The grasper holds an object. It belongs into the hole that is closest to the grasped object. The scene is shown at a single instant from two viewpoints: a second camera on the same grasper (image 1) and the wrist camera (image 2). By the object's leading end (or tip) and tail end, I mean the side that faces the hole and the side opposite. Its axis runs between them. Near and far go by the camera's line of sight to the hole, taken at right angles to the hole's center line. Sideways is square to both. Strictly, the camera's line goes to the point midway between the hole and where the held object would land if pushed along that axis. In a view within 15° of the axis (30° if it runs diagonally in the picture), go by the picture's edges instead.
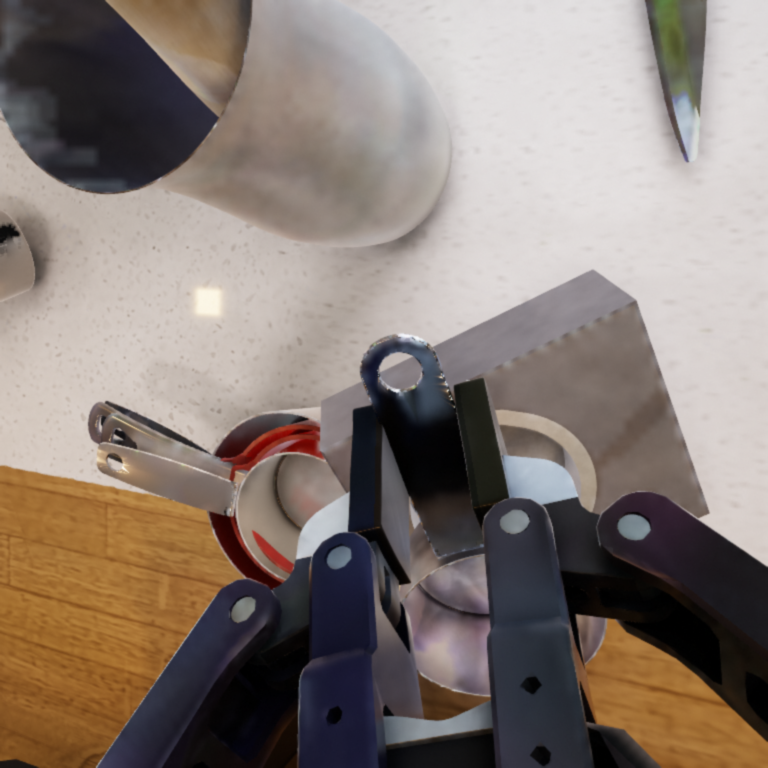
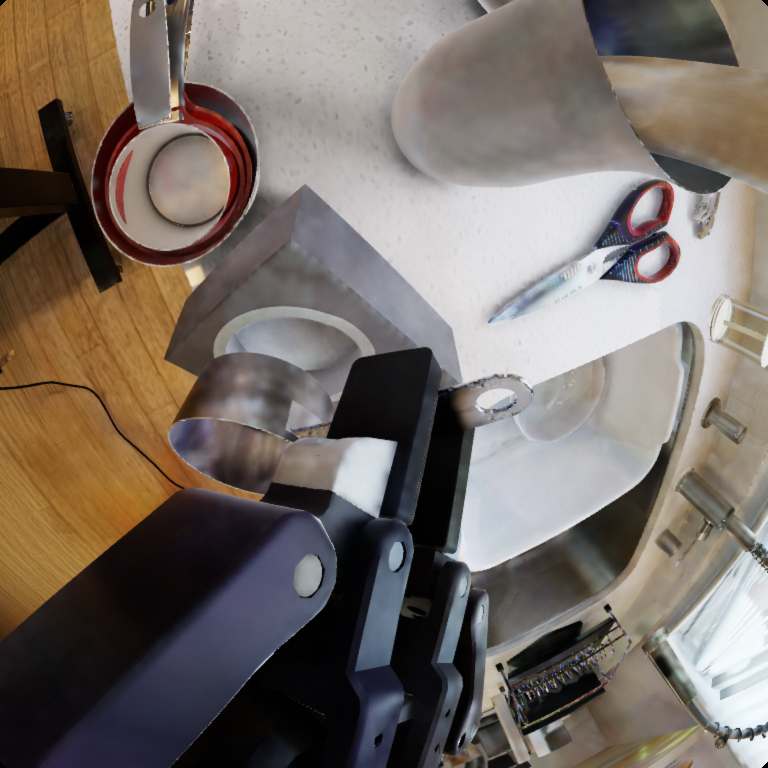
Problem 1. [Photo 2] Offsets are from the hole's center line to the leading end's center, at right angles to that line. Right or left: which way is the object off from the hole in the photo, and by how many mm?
Left, 9.3 mm
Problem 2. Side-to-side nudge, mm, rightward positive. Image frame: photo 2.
9.3 mm
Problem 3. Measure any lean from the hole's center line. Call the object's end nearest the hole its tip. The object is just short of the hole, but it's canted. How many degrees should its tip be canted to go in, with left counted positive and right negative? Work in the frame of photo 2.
+8°
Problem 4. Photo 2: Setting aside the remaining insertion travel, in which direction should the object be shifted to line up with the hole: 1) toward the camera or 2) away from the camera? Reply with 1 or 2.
2
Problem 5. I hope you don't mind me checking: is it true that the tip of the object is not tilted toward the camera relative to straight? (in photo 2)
Yes
